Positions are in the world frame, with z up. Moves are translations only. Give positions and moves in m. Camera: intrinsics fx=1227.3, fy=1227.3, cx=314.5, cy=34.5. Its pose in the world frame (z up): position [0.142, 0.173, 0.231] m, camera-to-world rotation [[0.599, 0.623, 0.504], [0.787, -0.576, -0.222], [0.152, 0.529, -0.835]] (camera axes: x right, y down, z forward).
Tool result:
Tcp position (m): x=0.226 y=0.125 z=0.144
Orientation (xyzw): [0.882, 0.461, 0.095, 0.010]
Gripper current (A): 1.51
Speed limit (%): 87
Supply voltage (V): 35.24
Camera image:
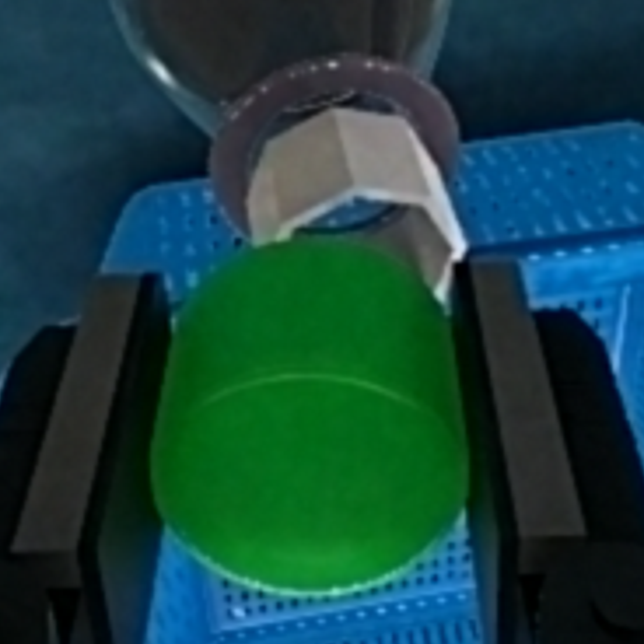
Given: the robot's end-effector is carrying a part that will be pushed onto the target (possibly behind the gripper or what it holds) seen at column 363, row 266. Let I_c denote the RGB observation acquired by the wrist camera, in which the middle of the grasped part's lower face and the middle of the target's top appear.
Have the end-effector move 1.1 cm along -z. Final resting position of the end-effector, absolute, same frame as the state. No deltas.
x=0.226 y=0.125 z=0.133
